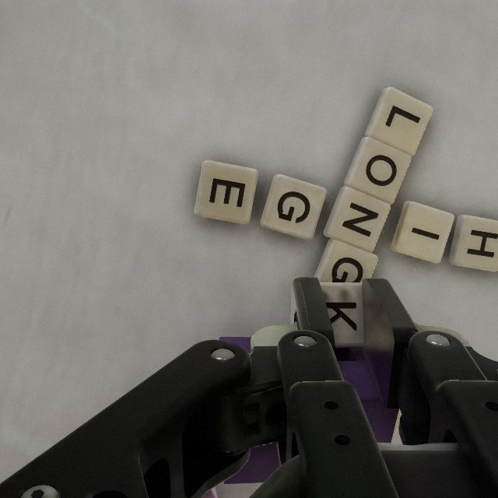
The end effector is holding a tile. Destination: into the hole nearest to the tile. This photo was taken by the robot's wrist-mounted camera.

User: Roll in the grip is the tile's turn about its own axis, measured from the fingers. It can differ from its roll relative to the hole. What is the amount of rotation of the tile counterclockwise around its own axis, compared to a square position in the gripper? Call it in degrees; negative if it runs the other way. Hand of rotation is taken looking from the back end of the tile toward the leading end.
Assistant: -2
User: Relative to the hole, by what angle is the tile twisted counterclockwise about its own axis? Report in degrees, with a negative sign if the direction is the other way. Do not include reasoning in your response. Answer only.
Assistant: -13
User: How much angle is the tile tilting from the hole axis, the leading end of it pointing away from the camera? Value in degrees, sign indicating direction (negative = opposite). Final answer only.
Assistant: -26
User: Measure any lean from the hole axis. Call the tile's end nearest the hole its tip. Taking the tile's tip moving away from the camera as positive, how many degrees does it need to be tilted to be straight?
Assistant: 26°
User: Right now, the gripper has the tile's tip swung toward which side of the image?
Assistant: Right
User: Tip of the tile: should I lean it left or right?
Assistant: Left.
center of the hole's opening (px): [319, 354]
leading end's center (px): [336, 346]
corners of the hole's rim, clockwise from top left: [281, 347], [349, 348], [358, 361], [287, 360]
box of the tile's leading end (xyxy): [304, 346, 370, 346]
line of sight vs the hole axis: 61 degrees
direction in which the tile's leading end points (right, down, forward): [0.00, 0.99, -0.15]
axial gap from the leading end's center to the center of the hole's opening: 3.5 mm
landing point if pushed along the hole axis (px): [334, 356]
